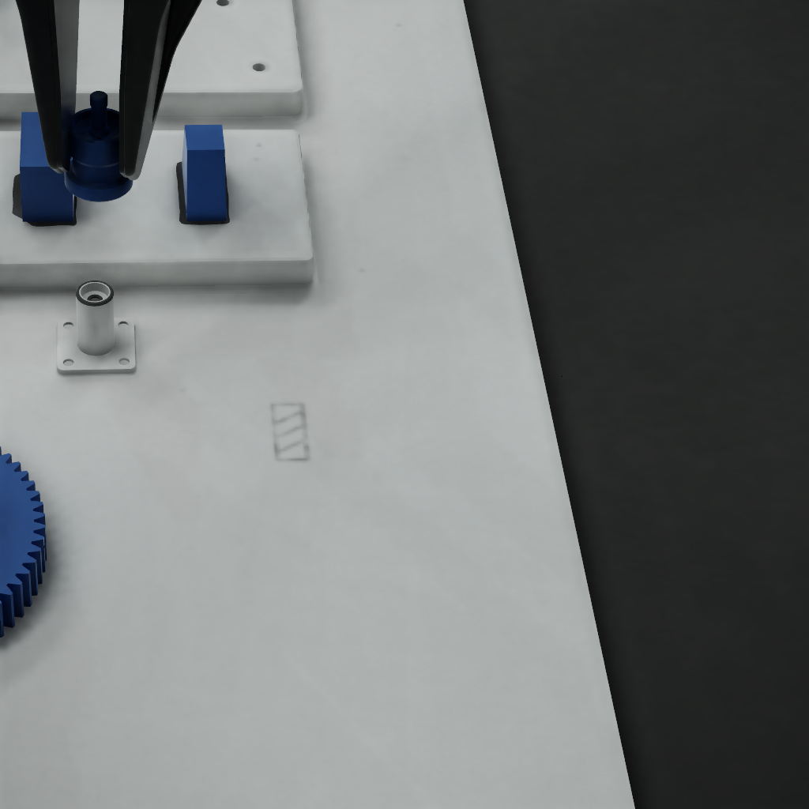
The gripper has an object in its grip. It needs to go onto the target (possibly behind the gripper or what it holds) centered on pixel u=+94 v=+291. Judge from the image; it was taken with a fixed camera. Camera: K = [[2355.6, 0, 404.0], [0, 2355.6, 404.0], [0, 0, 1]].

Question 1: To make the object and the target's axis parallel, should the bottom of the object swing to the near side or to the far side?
Far side

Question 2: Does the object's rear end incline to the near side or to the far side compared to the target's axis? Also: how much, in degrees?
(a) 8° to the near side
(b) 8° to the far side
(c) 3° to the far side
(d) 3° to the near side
c

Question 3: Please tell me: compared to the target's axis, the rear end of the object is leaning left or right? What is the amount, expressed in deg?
1° right

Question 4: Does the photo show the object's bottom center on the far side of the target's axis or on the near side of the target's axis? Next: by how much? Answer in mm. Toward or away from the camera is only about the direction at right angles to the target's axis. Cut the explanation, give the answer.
4 mm to the near side

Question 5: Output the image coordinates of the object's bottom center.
(98, 183)

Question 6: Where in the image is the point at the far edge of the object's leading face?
(98, 164)

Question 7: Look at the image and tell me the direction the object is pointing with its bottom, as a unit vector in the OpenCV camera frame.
[-0.08, 0.76, 0.64]

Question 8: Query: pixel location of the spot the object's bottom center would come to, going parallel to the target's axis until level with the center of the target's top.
(101, 303)

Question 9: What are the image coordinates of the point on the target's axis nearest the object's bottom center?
(91, 171)

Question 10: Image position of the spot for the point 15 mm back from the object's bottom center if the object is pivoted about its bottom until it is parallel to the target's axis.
(97, 126)
